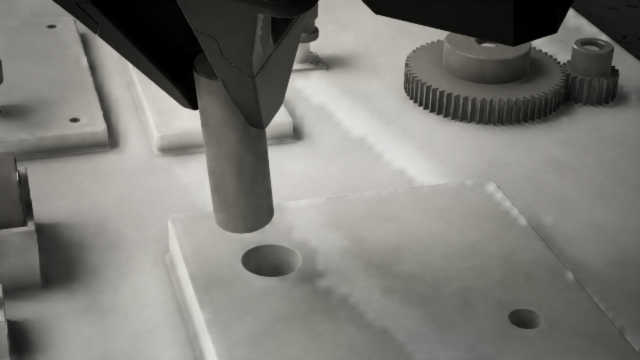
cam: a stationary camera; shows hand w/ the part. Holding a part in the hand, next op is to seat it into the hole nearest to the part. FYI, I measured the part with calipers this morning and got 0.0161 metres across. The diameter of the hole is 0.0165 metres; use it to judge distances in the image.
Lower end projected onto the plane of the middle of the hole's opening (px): (244, 275)
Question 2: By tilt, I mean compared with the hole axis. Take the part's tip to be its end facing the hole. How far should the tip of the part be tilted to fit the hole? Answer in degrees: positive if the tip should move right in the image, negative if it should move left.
-5°
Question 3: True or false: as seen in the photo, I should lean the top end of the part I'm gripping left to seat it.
False
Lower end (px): (244, 215)
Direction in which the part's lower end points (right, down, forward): [0.06, 0.79, 0.62]
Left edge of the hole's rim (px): (241, 260)
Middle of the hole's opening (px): (271, 260)
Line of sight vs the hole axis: 57°
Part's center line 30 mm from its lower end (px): (233, 124)
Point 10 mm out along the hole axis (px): (271, 229)
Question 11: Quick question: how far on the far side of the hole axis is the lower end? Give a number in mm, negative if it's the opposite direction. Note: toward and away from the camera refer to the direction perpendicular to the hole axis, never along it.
-7.7
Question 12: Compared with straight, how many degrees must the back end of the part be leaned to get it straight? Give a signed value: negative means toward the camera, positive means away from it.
+9°
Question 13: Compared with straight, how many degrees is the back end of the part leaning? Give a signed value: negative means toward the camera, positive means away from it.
-9°
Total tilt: 10°
